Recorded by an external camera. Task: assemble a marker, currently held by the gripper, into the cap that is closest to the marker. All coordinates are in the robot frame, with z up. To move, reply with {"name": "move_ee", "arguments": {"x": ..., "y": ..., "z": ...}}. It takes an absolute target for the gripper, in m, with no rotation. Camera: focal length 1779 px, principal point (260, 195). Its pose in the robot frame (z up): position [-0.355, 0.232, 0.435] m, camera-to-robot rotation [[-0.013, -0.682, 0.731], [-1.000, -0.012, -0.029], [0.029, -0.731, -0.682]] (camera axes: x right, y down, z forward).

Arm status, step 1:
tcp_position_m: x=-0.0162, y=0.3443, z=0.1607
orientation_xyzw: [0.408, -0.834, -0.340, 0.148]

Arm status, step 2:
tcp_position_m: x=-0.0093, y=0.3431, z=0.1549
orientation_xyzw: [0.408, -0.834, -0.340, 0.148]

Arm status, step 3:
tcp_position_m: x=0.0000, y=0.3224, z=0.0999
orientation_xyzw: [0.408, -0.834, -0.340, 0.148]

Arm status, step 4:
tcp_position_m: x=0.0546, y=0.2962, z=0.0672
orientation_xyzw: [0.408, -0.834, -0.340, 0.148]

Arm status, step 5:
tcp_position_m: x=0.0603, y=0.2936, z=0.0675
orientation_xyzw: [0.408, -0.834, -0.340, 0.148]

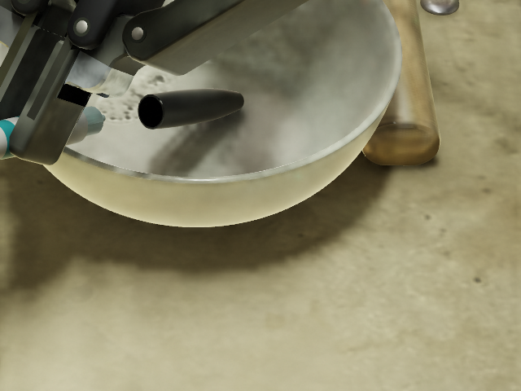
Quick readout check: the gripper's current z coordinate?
0.0675
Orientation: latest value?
[0.408, -0.834, -0.340, 0.148]
